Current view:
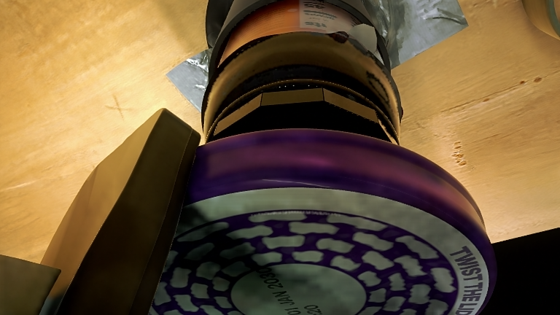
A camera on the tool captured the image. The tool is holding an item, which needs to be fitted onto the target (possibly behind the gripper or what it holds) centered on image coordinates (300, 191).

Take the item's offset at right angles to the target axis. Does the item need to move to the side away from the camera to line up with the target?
Yes
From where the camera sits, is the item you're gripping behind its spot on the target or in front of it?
In front
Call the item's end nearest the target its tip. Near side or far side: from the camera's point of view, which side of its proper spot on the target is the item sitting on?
Near side
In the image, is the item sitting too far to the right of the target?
No
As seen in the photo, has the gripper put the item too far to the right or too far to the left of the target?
It has put it too far to the left.
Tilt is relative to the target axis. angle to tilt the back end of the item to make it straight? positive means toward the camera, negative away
+6°
